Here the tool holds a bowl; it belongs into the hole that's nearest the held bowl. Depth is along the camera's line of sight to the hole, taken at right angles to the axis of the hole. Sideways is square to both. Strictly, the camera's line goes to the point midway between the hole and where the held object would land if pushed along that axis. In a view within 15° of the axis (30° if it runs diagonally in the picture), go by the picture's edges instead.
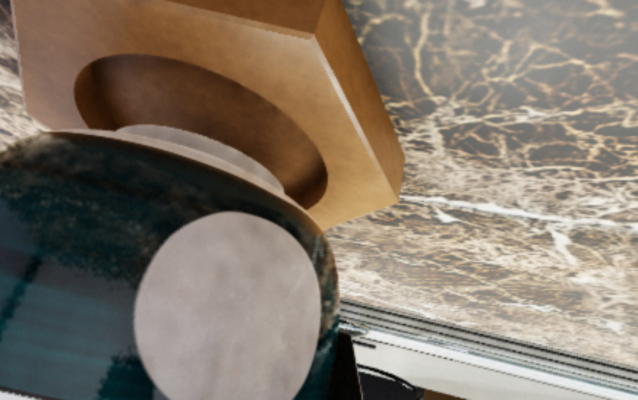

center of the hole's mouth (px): [205, 156]
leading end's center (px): [202, 173]
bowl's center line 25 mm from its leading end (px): [176, 242]
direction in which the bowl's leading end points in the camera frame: [0.22, -0.90, 0.37]
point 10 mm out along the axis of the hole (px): [194, 181]
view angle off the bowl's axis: 69.8°
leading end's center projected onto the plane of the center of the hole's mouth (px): [206, 163]
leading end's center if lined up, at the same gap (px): [201, 166]

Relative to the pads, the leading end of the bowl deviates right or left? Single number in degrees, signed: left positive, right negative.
-3.6

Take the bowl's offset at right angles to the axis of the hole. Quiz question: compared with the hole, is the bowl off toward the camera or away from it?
Away from it

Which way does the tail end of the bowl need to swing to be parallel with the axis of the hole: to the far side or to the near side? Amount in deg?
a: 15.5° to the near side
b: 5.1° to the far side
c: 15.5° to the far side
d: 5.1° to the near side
d

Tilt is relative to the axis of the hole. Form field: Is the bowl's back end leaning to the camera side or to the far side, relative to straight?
The back end leans 5.1° to the far side.
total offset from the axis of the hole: 5 mm
